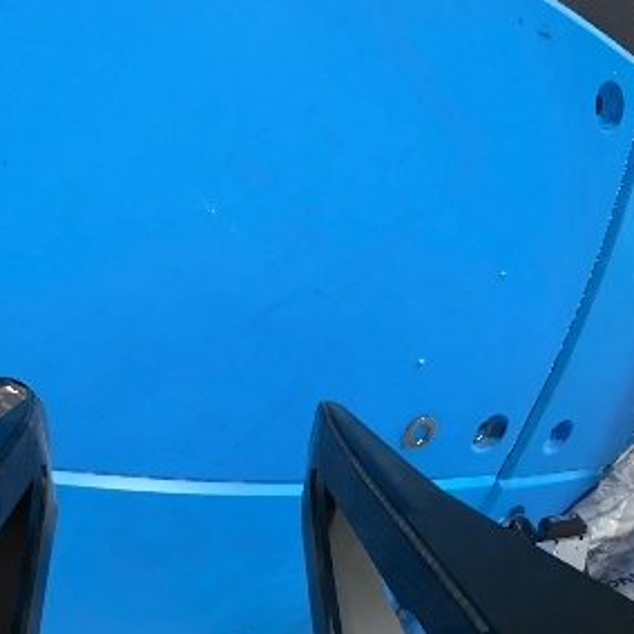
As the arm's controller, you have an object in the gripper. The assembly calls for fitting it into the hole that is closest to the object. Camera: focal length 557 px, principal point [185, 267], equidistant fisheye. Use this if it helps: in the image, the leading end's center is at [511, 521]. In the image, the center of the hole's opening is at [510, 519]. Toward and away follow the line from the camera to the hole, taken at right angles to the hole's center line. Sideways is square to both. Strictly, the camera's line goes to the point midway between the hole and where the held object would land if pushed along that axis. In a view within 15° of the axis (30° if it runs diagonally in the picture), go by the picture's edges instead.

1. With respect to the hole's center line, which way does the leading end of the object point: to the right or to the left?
Right
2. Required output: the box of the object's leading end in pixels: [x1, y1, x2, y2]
[498, 513, 523, 528]
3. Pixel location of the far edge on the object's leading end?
[514, 525]
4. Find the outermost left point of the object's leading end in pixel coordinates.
[498, 527]
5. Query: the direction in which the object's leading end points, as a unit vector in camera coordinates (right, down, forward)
[0.02, -0.56, 0.83]
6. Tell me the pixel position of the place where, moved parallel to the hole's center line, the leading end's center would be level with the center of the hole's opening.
[508, 518]
